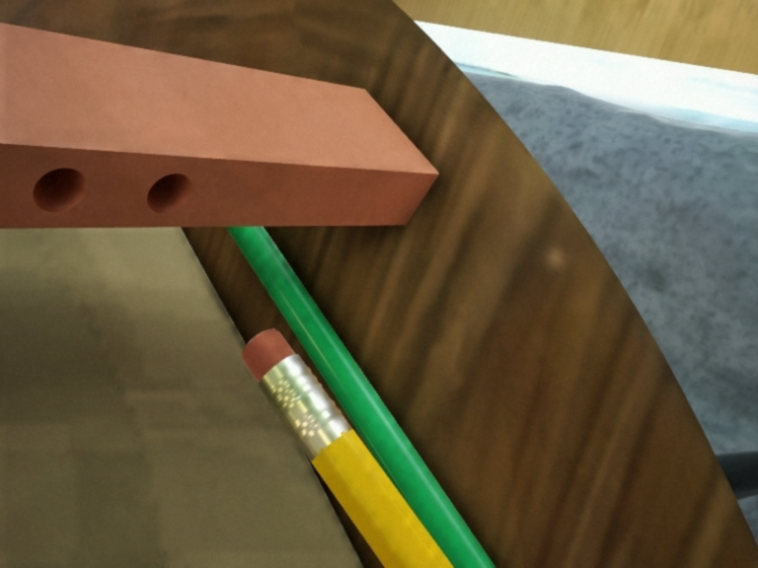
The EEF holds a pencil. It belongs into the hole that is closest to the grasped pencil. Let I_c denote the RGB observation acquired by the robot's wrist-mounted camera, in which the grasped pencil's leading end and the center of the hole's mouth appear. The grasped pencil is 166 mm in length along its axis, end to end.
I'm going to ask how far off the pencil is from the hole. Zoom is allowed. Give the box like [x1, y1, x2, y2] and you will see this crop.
[0, 60, 450, 510]
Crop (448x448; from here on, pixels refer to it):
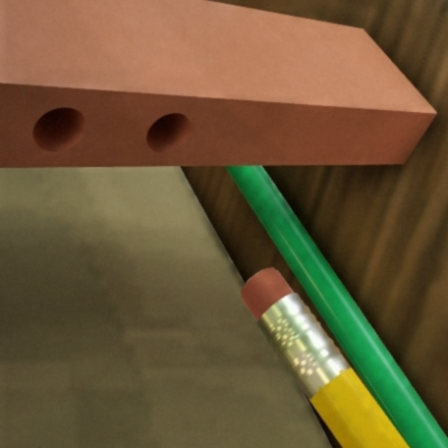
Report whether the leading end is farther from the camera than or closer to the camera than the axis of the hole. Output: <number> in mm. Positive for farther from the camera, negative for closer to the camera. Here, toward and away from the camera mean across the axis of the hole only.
-0.2
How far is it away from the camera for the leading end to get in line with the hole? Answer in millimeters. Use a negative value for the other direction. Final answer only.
0.2
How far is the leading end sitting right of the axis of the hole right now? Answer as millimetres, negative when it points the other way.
0.3
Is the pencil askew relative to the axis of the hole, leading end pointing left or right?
Left
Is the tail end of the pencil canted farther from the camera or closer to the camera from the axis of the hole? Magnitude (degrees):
12.3° farther
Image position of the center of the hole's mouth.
[169, 133]
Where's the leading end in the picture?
[255, 279]
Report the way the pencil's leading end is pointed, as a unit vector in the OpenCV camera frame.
[-0.60, -0.75, 0.26]
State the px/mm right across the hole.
6.1
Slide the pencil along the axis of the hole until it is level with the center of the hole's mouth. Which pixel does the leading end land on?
[170, 131]
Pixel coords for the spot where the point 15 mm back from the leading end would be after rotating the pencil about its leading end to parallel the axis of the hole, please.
[304, 363]
